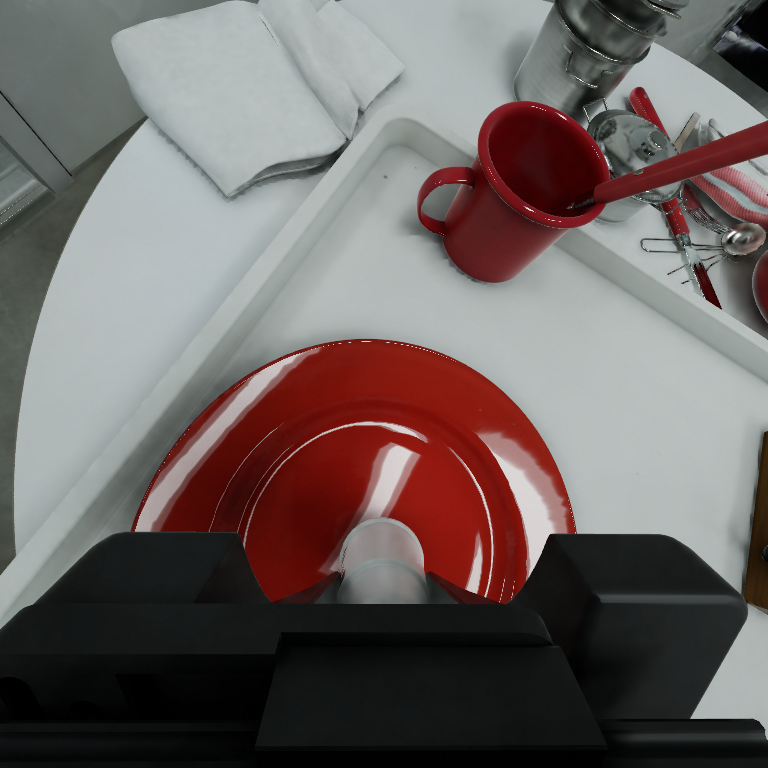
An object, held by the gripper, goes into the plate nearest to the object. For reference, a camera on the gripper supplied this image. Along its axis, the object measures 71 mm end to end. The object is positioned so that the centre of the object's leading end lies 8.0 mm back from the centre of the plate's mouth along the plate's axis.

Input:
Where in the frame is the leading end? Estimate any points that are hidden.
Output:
(381, 560)
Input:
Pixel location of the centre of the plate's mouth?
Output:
(381, 567)
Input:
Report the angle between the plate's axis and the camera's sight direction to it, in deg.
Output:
19.7°
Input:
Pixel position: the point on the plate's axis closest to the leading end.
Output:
(384, 571)
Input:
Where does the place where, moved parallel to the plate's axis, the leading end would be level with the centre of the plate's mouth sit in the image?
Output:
(378, 556)
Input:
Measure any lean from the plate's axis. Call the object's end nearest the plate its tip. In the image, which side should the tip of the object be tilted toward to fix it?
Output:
Left
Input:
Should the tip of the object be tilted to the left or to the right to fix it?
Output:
The tip should be tilted to the left.
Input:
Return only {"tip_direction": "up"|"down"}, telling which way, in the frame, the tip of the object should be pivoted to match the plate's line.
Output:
{"tip_direction": "down"}
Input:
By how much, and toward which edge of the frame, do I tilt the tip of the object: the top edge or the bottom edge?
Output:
6.0° toward the bottom edge
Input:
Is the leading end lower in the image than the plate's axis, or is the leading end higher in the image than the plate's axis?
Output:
higher
